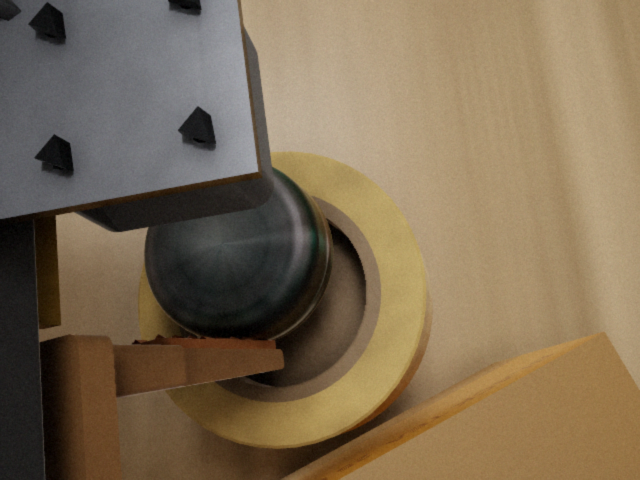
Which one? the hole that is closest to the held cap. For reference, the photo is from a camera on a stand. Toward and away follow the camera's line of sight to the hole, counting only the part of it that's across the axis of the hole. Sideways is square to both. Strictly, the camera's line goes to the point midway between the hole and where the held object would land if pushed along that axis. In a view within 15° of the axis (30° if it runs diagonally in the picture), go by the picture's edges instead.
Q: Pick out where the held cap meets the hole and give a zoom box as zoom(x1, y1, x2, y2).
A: zoom(100, 100, 470, 470)
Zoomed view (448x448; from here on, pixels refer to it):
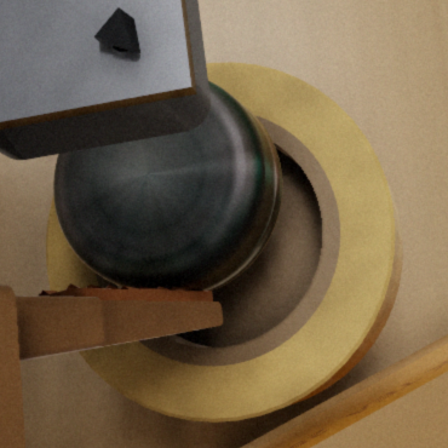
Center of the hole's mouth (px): (212, 234)
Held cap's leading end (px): (181, 191)
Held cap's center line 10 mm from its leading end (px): (161, 181)
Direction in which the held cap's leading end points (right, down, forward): [0.28, 0.20, 0.94]
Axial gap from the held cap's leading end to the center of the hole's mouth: 5 mm
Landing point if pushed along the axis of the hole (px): (188, 195)
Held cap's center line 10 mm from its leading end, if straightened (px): (165, 182)
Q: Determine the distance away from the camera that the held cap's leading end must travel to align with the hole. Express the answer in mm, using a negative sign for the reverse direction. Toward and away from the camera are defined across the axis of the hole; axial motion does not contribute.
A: -8
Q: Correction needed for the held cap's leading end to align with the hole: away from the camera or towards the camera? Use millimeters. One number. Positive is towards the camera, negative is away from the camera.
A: +8
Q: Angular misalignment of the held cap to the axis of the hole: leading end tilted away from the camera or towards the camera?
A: Towards
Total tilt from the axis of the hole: 4 degrees
